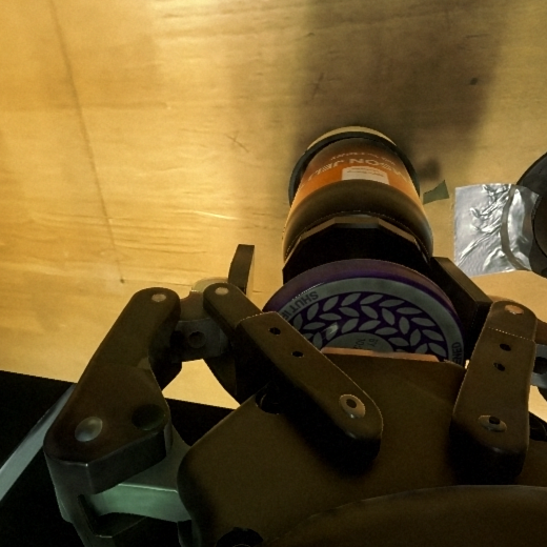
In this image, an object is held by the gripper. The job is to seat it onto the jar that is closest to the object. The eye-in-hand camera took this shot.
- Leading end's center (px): (353, 348)
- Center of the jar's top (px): (354, 289)
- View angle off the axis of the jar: 33°
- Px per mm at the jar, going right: 2.5
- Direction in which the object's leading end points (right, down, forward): [0.07, -0.41, 0.91]
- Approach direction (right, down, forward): [0.22, -0.44, 0.87]
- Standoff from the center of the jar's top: 3.5 cm
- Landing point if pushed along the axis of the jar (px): (353, 290)
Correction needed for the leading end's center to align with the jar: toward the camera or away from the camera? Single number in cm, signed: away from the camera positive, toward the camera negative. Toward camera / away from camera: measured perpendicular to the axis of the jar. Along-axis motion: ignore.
0.0
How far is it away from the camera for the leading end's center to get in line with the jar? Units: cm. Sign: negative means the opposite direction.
0.0
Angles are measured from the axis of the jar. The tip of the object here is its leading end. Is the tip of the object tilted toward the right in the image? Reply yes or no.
no
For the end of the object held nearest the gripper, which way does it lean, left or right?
right
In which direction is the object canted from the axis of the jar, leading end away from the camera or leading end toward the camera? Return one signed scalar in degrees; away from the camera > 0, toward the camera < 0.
1
